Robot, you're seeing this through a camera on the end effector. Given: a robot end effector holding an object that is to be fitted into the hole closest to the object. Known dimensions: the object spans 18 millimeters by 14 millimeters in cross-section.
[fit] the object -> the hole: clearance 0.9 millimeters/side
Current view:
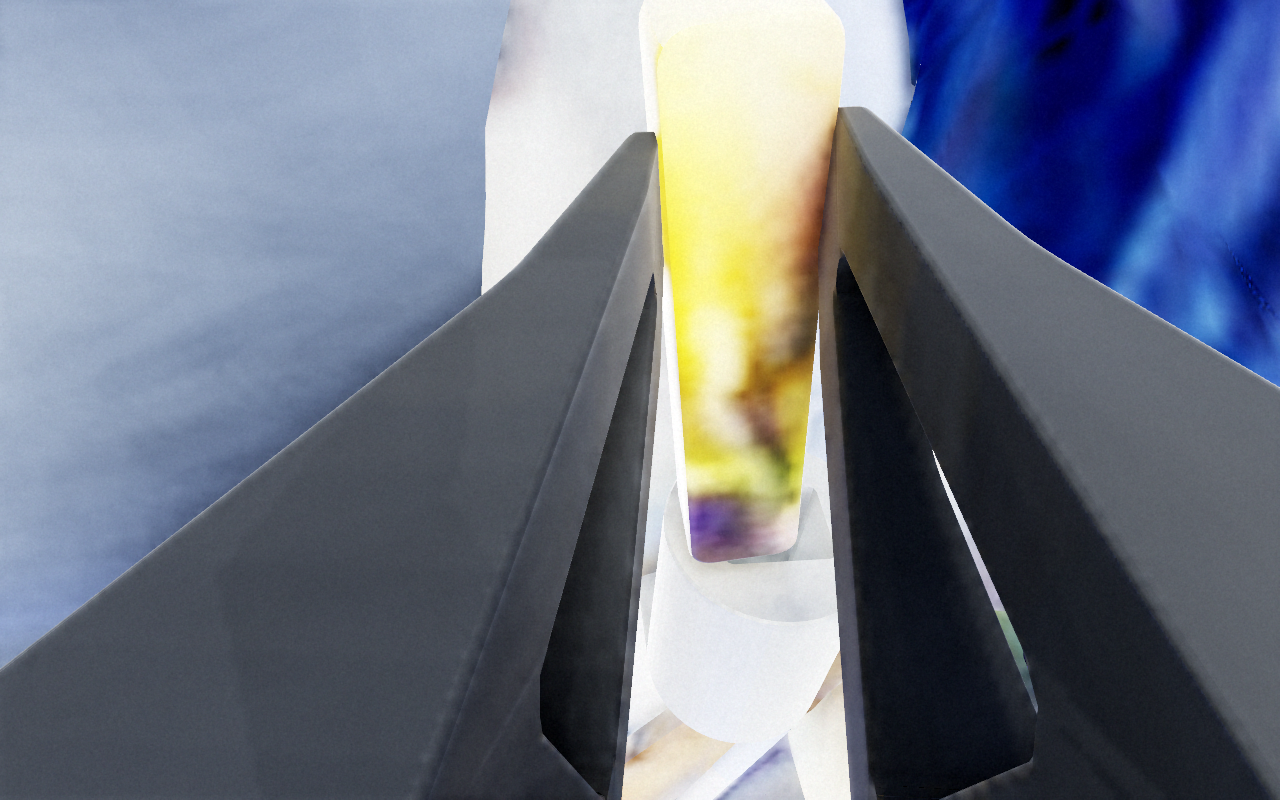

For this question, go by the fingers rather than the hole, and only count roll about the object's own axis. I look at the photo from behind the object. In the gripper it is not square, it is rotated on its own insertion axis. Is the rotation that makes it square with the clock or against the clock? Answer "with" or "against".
with
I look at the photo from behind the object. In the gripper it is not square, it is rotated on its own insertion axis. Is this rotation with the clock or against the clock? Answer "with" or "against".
against
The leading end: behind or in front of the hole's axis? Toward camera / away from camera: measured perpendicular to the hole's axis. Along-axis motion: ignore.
In front
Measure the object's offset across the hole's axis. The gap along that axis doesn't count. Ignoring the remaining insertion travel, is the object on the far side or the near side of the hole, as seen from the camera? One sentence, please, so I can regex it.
It is on the near side.
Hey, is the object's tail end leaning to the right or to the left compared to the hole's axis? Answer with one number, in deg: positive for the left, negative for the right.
8
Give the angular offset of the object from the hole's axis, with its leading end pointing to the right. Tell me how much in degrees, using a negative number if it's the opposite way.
8
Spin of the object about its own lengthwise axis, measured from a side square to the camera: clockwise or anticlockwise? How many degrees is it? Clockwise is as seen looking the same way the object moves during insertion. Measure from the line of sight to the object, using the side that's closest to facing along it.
Anticlockwise, 11°
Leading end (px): (736, 527)
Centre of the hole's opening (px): (772, 523)
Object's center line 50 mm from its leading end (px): (736, 293)
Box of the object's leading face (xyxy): [683, 489, 792, 568]
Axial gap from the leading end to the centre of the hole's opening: 4.2 mm
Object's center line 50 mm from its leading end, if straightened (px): (792, 296)
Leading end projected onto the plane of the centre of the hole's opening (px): (732, 541)
